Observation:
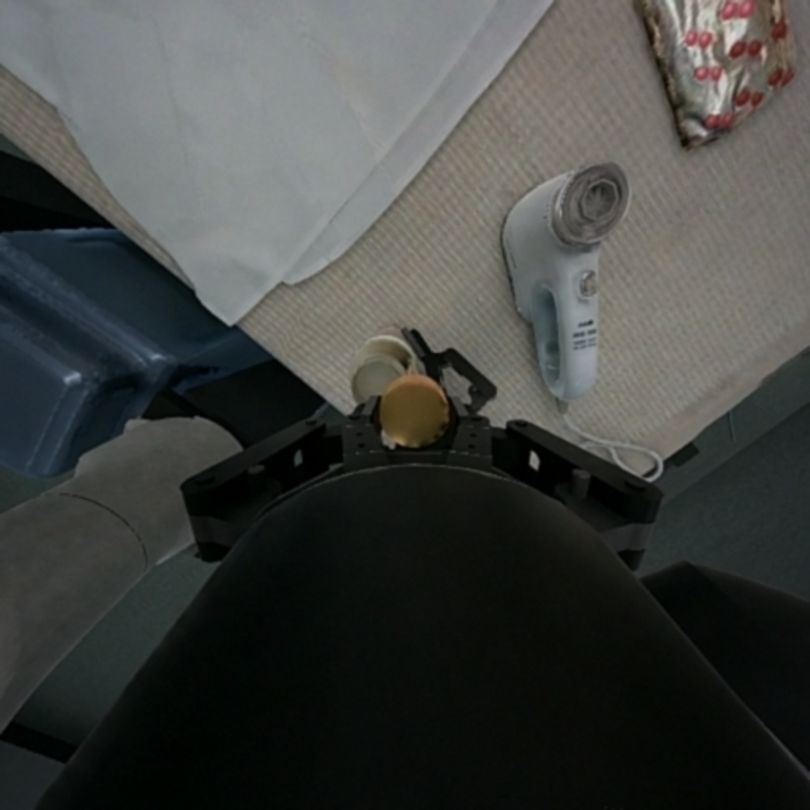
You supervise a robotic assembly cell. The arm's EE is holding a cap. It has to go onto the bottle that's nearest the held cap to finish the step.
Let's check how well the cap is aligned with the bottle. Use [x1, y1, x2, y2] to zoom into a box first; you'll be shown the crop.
[280, 300, 470, 490]
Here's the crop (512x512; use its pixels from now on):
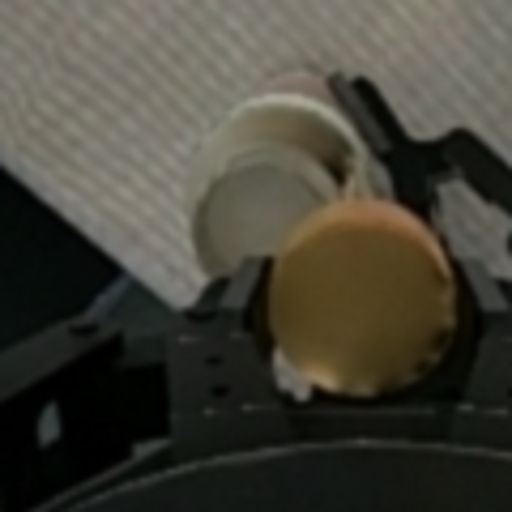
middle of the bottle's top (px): (263, 237)
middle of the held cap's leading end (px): (361, 284)
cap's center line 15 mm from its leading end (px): (361, 306)
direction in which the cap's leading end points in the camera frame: [0.02, -0.31, 0.95]
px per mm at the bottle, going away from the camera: 4.1

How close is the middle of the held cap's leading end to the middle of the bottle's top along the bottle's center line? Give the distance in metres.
Can't tell exactly from this far: roughly 0.0010 to 0.0200 m. A closer look would settle it.
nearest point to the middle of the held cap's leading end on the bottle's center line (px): (260, 244)
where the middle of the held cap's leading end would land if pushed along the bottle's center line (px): (360, 275)

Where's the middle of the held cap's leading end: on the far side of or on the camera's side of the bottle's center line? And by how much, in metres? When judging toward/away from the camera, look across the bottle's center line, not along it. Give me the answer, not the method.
far side, 0.0054 m

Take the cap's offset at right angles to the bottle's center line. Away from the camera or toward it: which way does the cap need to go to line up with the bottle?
toward
